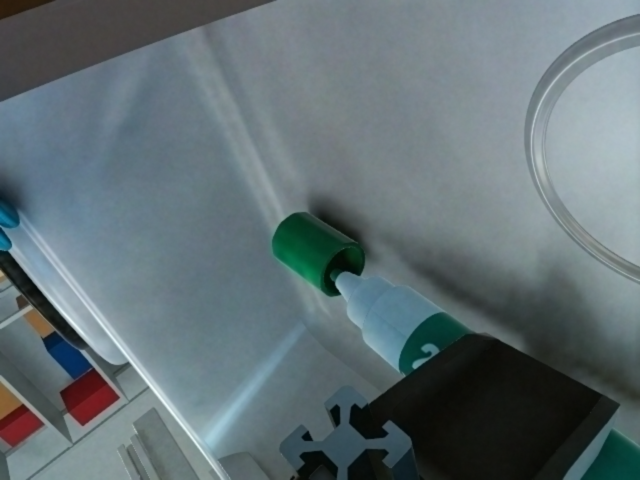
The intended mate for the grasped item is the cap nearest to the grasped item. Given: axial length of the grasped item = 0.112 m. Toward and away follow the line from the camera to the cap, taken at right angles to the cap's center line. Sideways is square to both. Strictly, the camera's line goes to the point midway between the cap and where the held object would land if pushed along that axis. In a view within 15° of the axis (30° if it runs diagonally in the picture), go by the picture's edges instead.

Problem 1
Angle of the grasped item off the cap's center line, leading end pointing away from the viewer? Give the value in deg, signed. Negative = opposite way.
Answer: 1
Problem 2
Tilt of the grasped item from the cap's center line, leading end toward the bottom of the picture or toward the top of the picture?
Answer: up
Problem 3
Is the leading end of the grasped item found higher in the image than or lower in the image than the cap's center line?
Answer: lower
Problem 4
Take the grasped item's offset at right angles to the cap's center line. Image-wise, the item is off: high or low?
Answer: Low
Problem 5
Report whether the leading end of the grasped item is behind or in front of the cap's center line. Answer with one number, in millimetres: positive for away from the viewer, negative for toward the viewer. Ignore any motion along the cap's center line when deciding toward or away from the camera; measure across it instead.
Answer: -4
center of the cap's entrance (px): [343, 270]
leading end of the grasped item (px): [334, 273]
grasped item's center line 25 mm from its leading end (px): [397, 322]
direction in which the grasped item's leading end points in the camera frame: [-0.59, -0.43, 0.68]
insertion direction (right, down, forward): [-0.63, -0.40, 0.67]
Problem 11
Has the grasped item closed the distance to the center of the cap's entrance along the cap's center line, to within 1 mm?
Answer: yes
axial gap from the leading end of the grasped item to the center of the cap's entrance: 1 mm
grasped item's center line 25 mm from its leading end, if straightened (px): [401, 319]
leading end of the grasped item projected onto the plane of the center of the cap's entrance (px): [332, 271]
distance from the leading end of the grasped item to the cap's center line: 4 mm
